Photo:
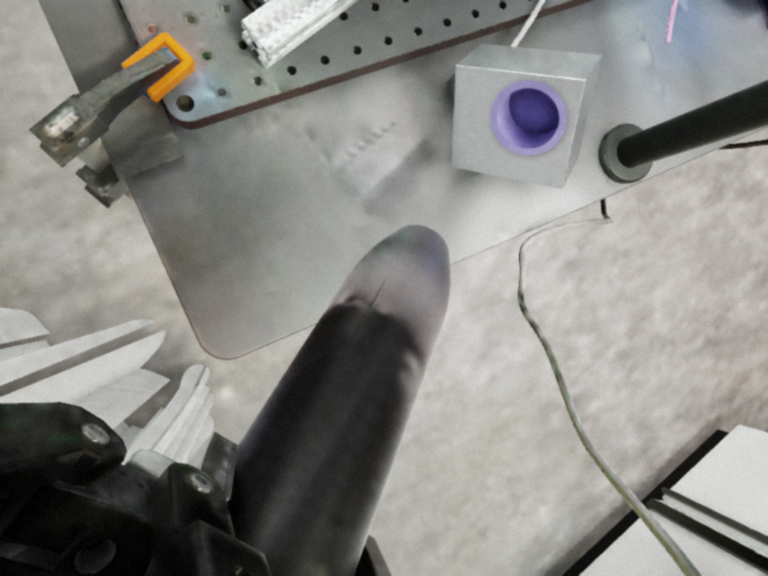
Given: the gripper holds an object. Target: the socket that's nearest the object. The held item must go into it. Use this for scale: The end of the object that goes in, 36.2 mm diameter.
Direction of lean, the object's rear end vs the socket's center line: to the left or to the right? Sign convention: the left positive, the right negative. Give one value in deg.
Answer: -9
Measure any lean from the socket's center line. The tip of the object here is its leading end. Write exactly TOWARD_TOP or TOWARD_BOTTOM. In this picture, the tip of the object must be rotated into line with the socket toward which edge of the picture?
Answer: TOWARD_TOP
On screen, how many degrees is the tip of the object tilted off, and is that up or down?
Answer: 3°, down
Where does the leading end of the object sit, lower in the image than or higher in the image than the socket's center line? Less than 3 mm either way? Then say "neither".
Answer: neither
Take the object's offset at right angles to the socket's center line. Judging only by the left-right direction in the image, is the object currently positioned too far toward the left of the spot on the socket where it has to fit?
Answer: Yes
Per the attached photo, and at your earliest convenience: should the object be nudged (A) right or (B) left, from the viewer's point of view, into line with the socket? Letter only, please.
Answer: A
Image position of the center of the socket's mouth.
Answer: (527, 119)
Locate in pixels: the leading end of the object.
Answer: (420, 248)
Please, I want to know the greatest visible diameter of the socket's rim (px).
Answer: 62 px
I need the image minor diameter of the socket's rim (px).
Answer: 60 px
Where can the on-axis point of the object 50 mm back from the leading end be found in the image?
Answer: (380, 328)
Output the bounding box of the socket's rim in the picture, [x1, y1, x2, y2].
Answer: [497, 88, 558, 148]
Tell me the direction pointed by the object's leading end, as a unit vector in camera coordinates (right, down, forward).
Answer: [0.33, -0.61, 0.72]
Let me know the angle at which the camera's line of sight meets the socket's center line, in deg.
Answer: 26 deg
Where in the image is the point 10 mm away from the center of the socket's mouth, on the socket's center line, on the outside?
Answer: (522, 125)
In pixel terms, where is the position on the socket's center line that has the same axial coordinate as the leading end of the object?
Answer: (426, 252)
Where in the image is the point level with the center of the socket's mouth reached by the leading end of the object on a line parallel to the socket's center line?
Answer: (523, 117)
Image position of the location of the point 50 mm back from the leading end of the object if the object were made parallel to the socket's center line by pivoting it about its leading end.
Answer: (359, 326)
